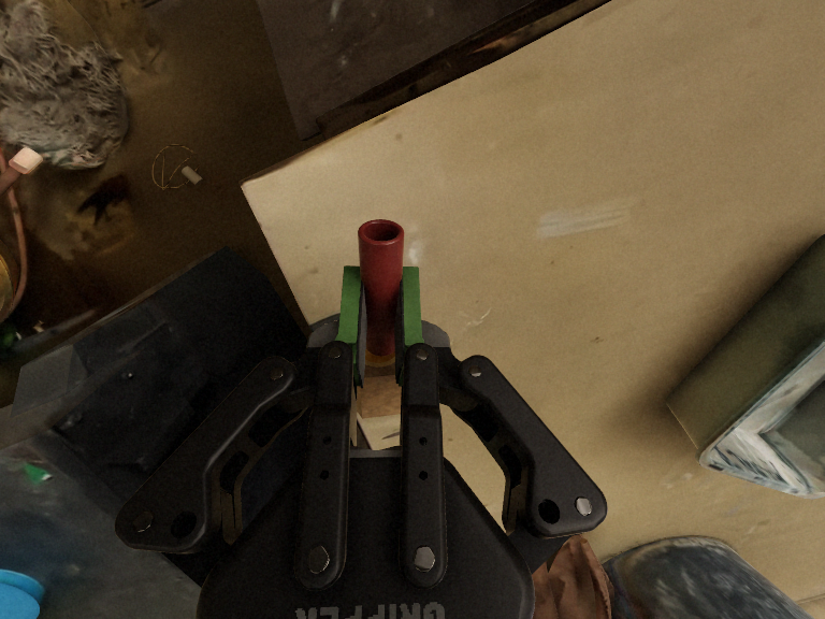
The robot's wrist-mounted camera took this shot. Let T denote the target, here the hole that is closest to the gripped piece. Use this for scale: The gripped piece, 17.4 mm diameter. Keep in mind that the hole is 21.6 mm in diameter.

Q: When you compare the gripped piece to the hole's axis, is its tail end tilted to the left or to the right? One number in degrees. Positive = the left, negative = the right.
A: 1
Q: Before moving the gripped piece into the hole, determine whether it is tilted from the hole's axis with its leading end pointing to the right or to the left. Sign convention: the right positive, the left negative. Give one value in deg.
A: 1
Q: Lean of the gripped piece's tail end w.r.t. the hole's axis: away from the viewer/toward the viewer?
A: away
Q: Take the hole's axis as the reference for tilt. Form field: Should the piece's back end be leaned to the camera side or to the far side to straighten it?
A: The back end should be leaned 3° to the camera side.
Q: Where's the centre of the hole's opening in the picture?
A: (378, 345)
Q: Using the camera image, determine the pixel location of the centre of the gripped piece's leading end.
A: (381, 343)
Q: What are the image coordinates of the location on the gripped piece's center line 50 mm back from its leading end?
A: (381, 264)
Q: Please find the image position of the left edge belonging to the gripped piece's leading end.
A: (364, 343)
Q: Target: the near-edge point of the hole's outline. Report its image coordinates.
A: (378, 363)
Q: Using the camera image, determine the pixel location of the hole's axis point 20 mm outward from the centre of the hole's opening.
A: (378, 319)
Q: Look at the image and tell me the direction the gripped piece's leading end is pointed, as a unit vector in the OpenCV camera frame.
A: [-0.06, 0.71, 0.70]
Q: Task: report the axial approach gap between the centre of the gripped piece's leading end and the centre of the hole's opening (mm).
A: 2 mm
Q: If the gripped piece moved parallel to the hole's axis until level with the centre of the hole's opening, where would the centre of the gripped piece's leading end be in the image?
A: (381, 345)
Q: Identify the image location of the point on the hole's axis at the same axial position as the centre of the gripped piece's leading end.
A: (378, 342)
